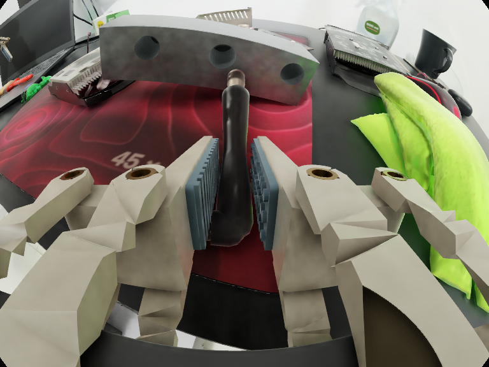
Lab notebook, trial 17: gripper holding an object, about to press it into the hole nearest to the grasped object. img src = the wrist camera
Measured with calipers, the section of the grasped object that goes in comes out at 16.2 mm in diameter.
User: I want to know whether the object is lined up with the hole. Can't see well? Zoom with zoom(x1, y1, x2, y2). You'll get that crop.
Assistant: zoom(180, 30, 300, 150)
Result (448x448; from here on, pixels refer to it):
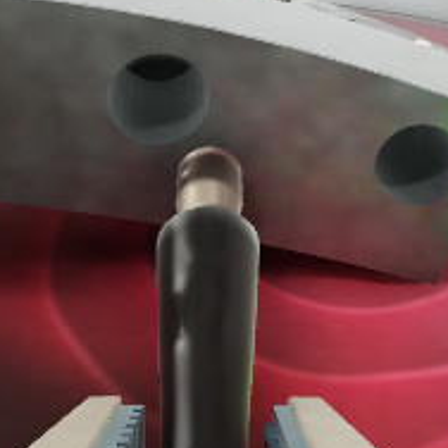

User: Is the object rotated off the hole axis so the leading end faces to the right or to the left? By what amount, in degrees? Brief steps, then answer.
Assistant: Leading end at (210, 167)
50 mm back along its center line: (202, 367)
If it were straight, that would be at (230, 328)
The difference has a component of 30.4 px to the left
At about 7.53 px/mm, that's 30.4 / 7.53 = 4.0 mm
Its back end leans asin(4.0 / 50) = 5° that way, so its leading end points to the right
So: Right, 5°

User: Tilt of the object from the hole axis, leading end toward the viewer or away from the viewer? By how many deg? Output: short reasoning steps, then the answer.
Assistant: If it were straight, the object would be seen about 25° from end-on
It's seen about 33° from end-on
Its back end leans 33 - 25 = 8° away from the viewer, so its leading end points toward the viewer
So: Toward, 8°

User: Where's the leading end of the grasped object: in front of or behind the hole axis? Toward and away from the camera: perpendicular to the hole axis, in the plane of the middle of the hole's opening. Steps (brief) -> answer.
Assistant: Leading end at (210, 167), hole at (158, 100)
Gap along the axis ≈ 2.7 mm
Pushed straight in, it lands at (209, 161)
Its miss has a component of 64.4 px away from the viewer
Scale that way ≈ 4.95 px/mm
Offset = 64.4 / 4.95 = 13.0 mm
So: Behind
